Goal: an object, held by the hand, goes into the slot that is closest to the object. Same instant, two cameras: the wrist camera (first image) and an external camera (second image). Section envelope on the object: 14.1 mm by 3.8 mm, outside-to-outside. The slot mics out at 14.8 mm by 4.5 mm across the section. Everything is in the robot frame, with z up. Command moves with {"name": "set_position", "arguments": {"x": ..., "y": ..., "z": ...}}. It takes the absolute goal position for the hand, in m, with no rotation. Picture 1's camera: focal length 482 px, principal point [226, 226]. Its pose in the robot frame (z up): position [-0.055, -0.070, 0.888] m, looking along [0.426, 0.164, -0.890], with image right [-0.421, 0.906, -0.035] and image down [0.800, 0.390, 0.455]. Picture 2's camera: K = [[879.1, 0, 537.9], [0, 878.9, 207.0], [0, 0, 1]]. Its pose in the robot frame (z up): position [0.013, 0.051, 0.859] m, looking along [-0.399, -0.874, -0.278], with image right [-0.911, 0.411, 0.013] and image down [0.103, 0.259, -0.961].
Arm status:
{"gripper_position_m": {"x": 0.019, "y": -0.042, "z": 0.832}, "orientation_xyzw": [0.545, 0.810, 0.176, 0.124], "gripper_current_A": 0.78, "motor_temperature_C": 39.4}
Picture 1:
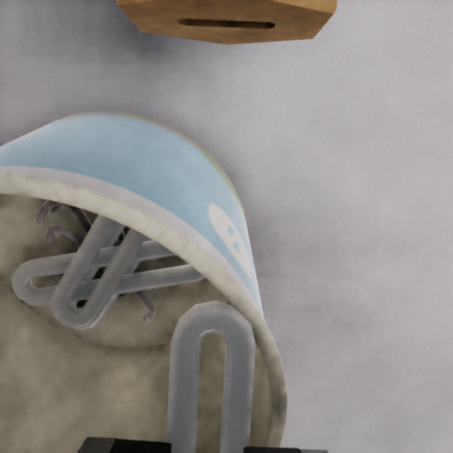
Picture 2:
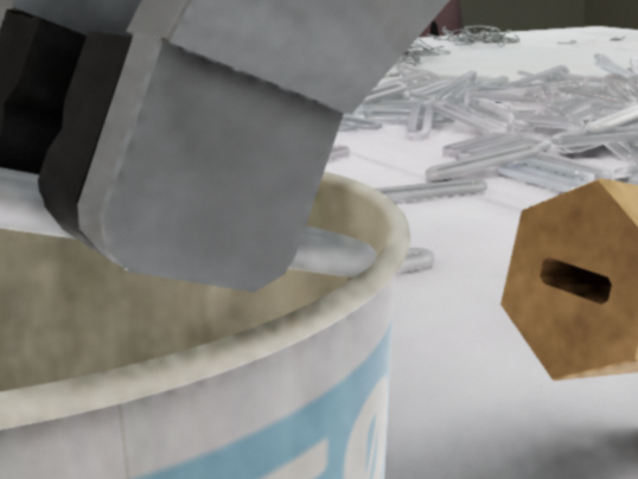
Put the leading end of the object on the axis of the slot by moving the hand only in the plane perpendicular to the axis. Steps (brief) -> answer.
Now at {"x": 0.019, "y": -0.042, "z": 0.832}
Move by {"x": 0.001, "y": 0.000, "z": -0.002}
x: 0.019 + 0.001 = 0.020
y: -0.042 + 0.000 = -0.042
z: 0.832 - 0.002 = 0.830
=> {"name": "set_position", "arguments": {"x": 0.020, "y": -0.042, "z": 0.830}}
